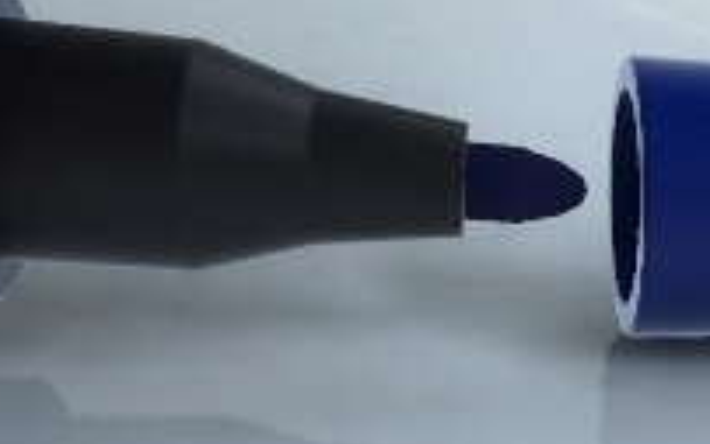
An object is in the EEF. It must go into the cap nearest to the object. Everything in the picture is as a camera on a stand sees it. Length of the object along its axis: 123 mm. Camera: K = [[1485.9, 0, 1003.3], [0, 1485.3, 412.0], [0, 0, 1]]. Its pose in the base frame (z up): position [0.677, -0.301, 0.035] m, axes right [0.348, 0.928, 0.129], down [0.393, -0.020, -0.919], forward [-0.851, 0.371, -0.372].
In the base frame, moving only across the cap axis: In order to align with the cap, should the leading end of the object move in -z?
Yes
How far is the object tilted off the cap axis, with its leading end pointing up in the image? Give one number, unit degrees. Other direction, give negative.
-3.2
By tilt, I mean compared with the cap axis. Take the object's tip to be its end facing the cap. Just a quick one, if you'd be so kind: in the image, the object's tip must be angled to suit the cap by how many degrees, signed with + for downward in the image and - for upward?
-3.2°
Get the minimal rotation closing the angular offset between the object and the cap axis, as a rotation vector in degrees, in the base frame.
[2, 0, 5]
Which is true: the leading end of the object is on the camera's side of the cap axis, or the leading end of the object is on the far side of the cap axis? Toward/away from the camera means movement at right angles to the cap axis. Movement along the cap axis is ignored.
Camera's side
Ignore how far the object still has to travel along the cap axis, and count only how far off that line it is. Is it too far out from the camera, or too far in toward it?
Too far in toward the camera, 4 mm.
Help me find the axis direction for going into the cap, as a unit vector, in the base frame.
[0.00, 1.00, 0.00]
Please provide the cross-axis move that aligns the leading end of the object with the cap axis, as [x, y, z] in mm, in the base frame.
[-3.6, 0.0, -1.3]
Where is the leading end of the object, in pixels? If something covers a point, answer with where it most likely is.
(588,191)
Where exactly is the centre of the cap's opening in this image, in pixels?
(624,197)
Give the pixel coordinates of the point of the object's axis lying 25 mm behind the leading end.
(120,149)
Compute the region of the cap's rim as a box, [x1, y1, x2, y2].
[611, 88, 640, 304]
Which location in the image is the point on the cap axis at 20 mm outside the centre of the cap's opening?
(276,185)
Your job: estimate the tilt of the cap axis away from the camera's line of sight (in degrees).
82.5°
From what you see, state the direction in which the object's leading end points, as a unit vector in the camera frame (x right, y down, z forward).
[0.95, 0.05, 0.31]
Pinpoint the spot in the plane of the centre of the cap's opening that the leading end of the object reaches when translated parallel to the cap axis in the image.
(633,192)
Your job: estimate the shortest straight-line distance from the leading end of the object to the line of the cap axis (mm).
4 mm
